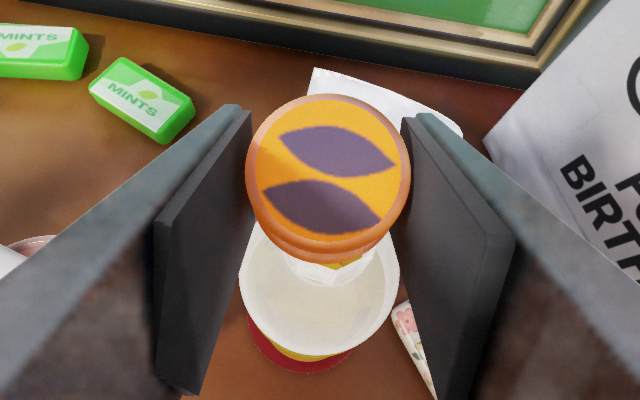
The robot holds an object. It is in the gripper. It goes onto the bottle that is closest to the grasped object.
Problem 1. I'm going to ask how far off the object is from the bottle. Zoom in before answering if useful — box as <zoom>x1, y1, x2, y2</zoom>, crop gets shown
<zoom>180, 60, 470, 350</zoom>
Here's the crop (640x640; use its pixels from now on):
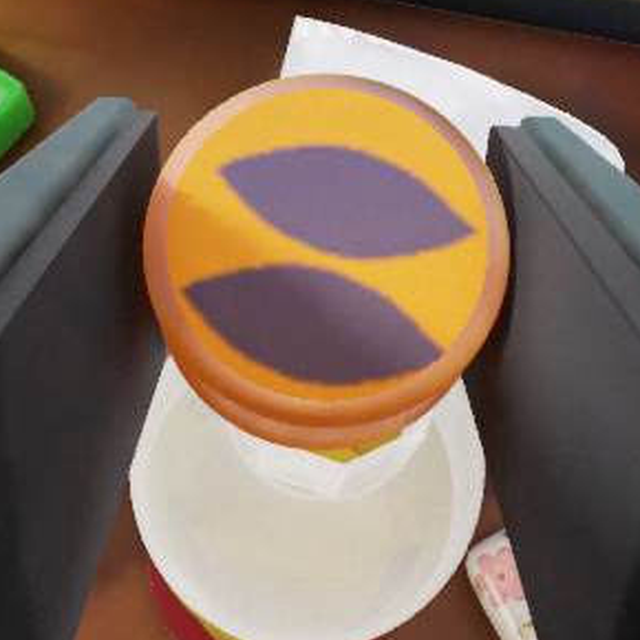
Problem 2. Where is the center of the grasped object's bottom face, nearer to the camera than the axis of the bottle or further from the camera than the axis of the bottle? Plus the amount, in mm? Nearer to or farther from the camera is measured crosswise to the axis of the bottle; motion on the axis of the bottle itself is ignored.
1.7 mm further
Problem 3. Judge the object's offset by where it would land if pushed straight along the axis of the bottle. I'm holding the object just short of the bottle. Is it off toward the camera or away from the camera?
It's off away from the camera.
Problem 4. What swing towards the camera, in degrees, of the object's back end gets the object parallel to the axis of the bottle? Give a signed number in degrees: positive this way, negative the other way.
-10
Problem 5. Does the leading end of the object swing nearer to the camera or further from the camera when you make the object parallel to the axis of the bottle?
nearer
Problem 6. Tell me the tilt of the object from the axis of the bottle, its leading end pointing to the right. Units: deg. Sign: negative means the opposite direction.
0
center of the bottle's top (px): (336, 361)
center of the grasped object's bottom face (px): (320, 289)
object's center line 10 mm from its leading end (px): (323, 267)
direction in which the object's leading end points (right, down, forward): [-0.02, 0.19, 0.98]
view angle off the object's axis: 12°
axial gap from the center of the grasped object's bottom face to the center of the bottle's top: 17.2 mm
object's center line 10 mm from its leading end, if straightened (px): (328, 250)
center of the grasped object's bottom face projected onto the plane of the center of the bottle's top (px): (310, 341)
